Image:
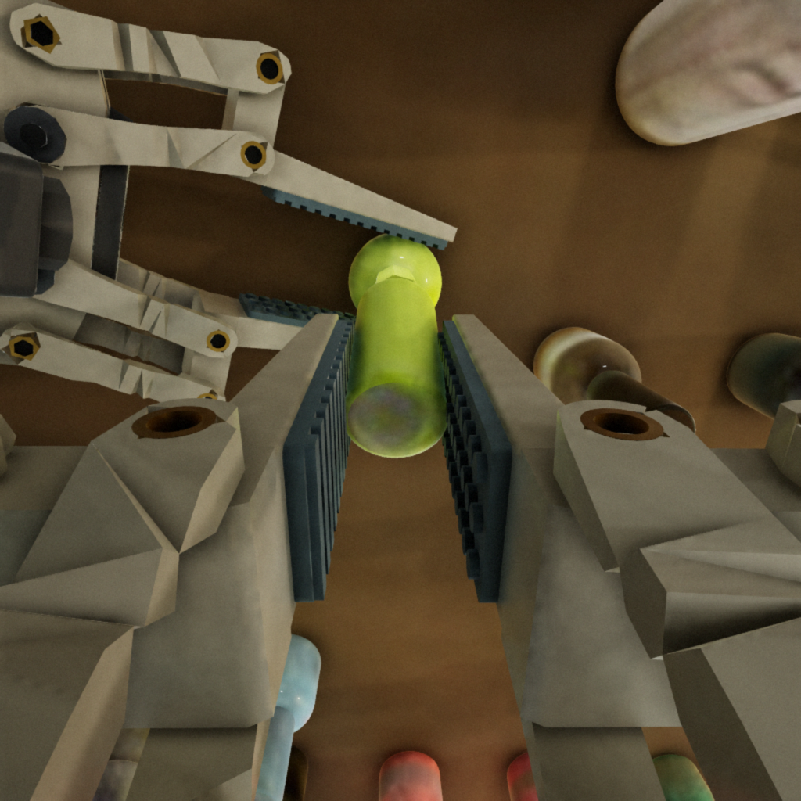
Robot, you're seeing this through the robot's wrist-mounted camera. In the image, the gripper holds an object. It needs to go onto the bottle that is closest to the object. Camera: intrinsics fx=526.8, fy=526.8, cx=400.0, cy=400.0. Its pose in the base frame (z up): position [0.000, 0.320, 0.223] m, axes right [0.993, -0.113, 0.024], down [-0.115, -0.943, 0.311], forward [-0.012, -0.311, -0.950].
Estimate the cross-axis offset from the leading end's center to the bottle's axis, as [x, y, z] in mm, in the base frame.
[0.4, 0.5, 0.0]

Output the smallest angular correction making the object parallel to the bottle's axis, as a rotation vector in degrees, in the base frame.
[-19, 3, 0]

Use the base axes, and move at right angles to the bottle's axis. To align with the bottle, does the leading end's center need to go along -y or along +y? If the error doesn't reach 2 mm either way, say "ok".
ok

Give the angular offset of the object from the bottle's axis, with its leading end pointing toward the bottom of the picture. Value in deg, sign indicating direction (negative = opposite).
-19.2

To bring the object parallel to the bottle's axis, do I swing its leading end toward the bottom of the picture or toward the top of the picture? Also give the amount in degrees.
down, 19.2 degrees

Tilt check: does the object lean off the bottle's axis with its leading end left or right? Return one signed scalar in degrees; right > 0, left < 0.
1.2

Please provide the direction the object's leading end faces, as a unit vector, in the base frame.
[0.06, 0.32, -0.94]
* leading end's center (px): (396,313)
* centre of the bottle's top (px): (396,302)
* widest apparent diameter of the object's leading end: 77 px
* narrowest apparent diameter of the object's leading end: 69 px
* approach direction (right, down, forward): [-0.02, -0.31, 0.95]
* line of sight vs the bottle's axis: 7.6 degrees
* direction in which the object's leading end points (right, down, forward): [0.00, -0.61, 0.80]
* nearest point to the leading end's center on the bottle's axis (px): (398,310)
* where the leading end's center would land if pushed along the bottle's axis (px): (395,304)
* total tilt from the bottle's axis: 19.3 degrees
